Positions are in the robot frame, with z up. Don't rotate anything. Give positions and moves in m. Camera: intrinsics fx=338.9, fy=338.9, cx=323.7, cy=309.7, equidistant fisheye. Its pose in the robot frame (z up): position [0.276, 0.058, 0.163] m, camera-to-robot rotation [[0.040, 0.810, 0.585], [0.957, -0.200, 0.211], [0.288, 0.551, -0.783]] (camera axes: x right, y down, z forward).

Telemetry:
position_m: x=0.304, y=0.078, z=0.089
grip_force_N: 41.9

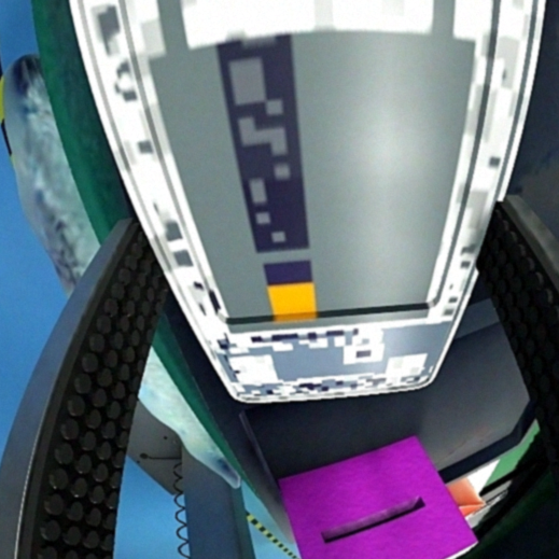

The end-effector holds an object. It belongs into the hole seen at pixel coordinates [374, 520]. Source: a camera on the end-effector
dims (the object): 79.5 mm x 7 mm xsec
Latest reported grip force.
41.9 N
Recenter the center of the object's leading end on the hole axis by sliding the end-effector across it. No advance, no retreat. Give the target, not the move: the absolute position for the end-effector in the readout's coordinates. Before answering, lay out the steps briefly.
Now at x=0.304, y=0.078, z=0.089
Move by x=0.000, y=0.023, z=0.010
x: 0.304 + 0.000 = 0.304
y: 0.078 + 0.023 = 0.101
z: 0.089 + 0.010 = 0.099
Answer: x=0.304, y=0.101, z=0.099
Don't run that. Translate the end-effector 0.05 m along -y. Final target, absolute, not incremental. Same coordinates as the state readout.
x=0.304, y=0.028, z=0.089
